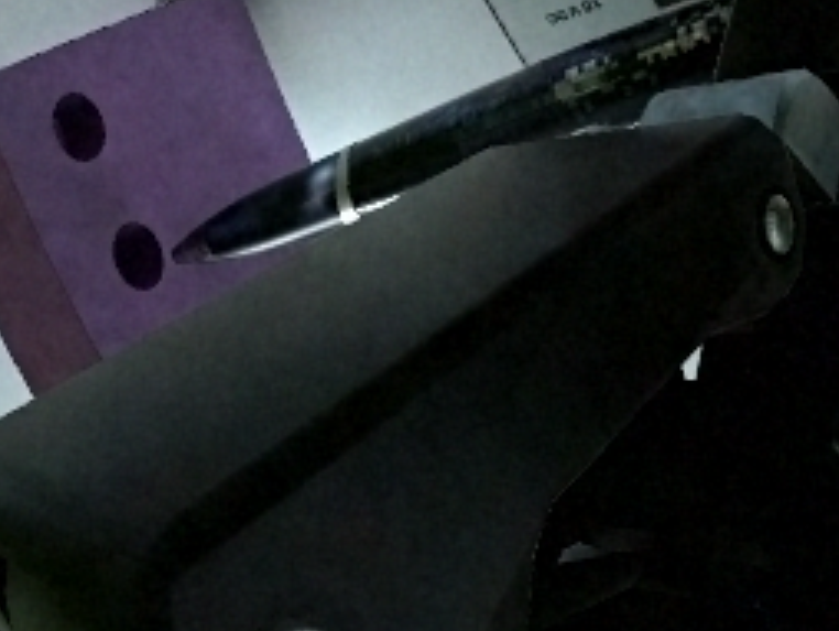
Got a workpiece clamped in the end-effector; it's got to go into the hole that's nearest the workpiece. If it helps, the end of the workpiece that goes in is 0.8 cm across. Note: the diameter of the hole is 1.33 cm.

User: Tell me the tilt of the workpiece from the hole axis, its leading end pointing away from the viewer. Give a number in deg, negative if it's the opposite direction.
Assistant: 6
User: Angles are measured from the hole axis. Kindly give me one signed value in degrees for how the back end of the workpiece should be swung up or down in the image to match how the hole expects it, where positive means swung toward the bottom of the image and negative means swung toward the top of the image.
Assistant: +3°
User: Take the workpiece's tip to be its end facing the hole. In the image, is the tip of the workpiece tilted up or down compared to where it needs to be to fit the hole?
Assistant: down
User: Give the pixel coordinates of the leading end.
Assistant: (177, 255)
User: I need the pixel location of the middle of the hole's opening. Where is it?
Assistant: (138, 256)
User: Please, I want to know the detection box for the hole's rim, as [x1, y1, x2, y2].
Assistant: [112, 222, 163, 290]
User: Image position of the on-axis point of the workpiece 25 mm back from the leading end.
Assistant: (258, 223)
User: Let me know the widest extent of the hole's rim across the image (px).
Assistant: 70
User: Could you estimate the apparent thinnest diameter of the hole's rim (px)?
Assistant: 49
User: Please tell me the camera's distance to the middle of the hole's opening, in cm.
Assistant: 21.3 cm
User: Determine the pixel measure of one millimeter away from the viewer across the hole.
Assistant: 3.7
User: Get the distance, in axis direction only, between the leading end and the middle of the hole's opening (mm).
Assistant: 11
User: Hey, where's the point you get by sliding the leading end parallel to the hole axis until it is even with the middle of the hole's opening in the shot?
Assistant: (140, 266)
